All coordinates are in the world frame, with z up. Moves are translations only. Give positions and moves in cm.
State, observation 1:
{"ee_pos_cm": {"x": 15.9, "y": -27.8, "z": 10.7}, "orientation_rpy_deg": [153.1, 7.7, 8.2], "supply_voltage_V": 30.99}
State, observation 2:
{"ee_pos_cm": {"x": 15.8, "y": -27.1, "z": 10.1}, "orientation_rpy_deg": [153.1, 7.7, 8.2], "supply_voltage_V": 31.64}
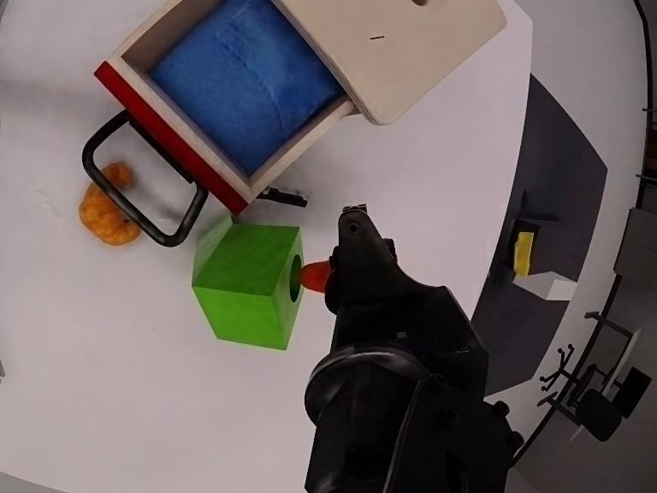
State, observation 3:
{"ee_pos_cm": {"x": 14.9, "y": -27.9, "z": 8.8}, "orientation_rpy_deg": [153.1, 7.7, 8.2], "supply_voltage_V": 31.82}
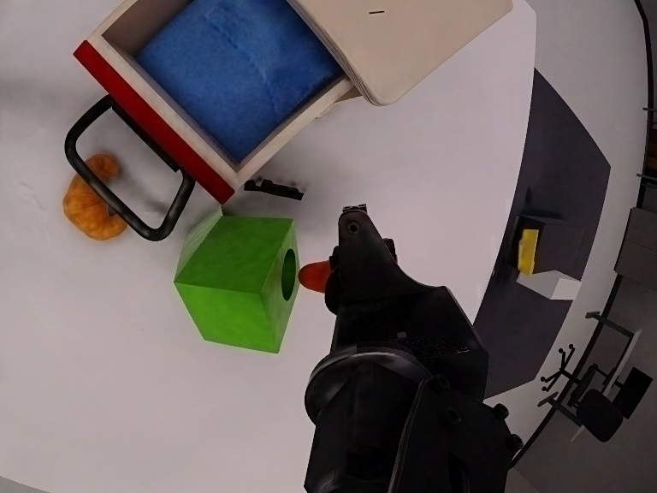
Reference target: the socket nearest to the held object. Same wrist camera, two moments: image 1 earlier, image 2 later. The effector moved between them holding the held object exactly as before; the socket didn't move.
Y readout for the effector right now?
-27.9
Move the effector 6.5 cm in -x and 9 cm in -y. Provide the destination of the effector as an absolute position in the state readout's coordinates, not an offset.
{"x": 8.4, "y": -36.9, "z": 8.8}
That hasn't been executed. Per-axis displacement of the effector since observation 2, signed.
{"x": -0.9, "y": -0.8, "z": -1.3}
